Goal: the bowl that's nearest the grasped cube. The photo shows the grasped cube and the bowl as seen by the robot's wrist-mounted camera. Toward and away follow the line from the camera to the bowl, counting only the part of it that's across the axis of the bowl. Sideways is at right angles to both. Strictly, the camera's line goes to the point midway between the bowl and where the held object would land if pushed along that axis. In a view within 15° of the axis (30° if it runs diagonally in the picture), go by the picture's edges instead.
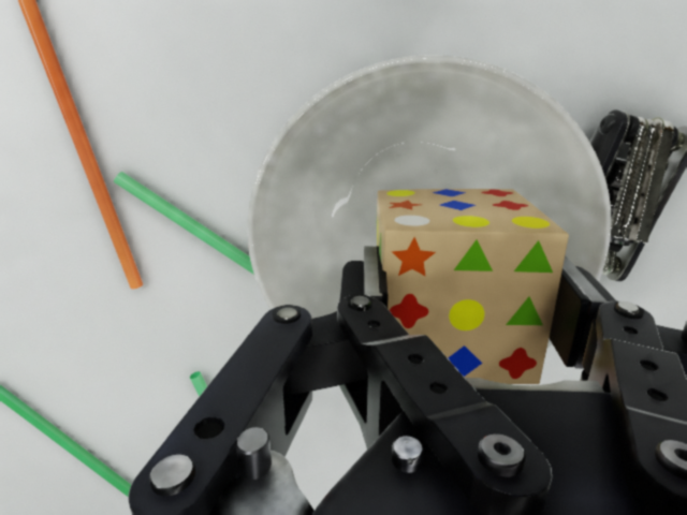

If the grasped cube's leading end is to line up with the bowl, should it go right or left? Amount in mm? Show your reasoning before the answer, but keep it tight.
Leading end at (440, 251), bowl at (424, 247)
Gap along the axis ≈ 4.4 mm
Pushed straight in, it lands at (439, 247)
Its miss has a component of 14.8 px right
Scale that way ≈ 2.37 px/mm
Offset = 14.8 / 2.37 = 6.2 mm
Answer: 6.2 mm left
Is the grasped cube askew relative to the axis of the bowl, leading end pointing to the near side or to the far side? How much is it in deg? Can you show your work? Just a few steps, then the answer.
Leading end at (440, 251)
50 mm back along its center line: (463, 306)
If it were straight, that would be at (462, 309)
The difference has a component of 2.3 px to the near side
At about 2.72 px/mm, that's 2.3 / 2.72 = 0.8 mm
Its rear end leans asin(0.8 / 50) = 1° that way, so its leading end points to the far side
Answer: 1 degree to the far side
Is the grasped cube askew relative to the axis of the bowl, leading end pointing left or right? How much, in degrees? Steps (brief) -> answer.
Leading end at (440, 251)
50 mm back along its center line: (463, 306)
If it were straight, that would be at (462, 309)
The difference has a component of 2.2 px right
At about 3.18 px/mm, that's 2.2 / 3.18 = 0.7 mm
Its rear end leans asin(0.7 / 50) = 1° that way, so its leading end points left
Answer: 1 degree left
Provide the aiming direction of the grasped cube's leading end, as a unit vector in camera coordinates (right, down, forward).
[0.05, -0.37, 0.93]
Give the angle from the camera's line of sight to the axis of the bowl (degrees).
22
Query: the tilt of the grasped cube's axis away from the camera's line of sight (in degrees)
23
